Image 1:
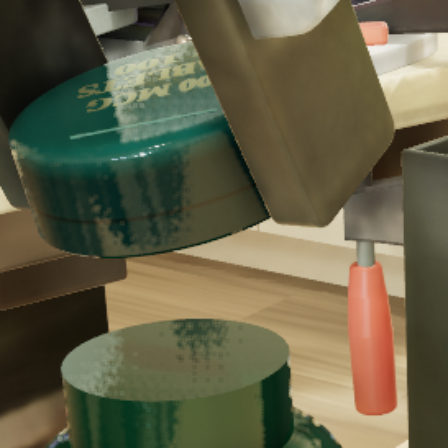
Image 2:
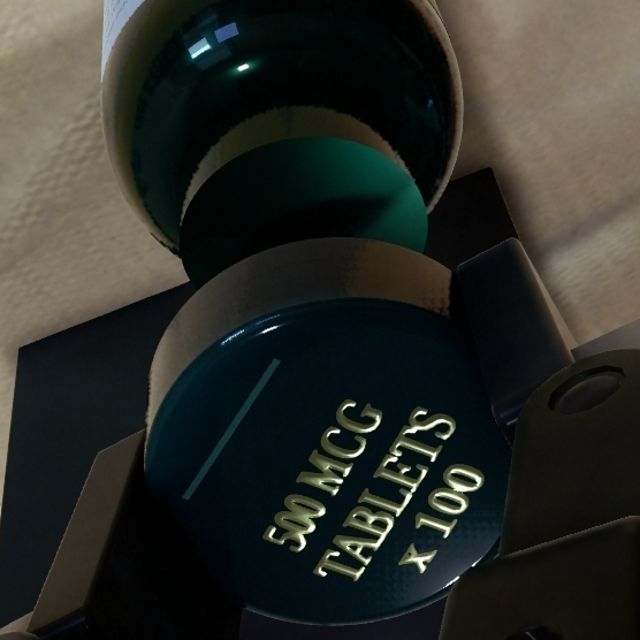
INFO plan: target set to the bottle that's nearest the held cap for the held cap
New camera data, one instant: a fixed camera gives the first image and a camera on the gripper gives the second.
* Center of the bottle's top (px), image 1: (176, 357)
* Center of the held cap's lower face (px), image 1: (187, 188)
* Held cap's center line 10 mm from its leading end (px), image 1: (167, 119)
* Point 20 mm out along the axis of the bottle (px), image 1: (165, 215)
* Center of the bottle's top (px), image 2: (304, 239)
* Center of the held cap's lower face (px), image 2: (330, 398)
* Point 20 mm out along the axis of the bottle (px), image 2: (324, 356)
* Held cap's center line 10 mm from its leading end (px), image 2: (339, 454)
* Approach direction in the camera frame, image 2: [-0.07, -0.61, 0.79]
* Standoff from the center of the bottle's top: 23.0 mm
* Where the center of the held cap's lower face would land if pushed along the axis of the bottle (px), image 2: (306, 261)
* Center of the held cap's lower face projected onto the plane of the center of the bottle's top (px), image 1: (200, 350)

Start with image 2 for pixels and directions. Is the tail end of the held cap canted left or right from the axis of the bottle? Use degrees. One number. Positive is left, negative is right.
0

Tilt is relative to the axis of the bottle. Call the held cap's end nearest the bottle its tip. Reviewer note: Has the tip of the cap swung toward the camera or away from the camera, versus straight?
The tip has swung 13° away from the camera.

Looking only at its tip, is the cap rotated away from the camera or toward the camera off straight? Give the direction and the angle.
Away from the camera, 13°

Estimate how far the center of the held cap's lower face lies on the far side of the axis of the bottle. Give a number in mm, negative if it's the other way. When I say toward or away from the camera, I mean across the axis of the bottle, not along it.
3.6
